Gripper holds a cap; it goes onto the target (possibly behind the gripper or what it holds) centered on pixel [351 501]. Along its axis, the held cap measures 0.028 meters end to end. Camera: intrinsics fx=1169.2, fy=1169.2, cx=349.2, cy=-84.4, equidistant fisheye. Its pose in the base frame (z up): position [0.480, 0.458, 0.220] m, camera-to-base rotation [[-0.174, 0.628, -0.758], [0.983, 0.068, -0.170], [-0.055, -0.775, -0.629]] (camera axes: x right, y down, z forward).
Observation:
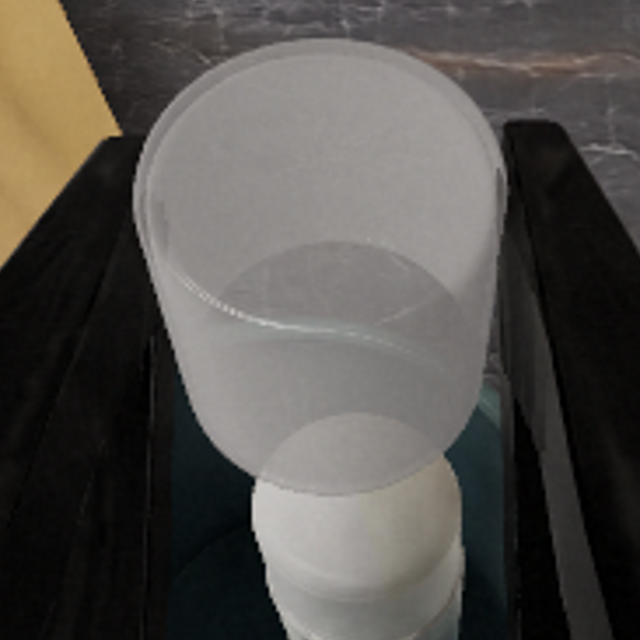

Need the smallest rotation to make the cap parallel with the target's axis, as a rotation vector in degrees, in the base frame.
[2, -2, 0]
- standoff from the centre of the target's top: 31.9 mm
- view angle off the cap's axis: 26.9 degrees
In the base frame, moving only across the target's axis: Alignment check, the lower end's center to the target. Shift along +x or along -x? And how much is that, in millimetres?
0.4 mm +x
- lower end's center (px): (333, 358)
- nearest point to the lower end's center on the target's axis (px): (331, 362)
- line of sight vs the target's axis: 22.4 degrees
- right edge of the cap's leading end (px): (481, 338)
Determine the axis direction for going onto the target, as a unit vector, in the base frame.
[0.00, 0.00, -1.00]
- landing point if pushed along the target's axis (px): (353, 498)
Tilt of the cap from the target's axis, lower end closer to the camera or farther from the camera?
farther
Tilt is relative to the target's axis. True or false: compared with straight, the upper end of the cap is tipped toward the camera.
True
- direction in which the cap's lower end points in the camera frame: [0.03, 0.75, 0.66]
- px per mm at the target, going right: 9.3
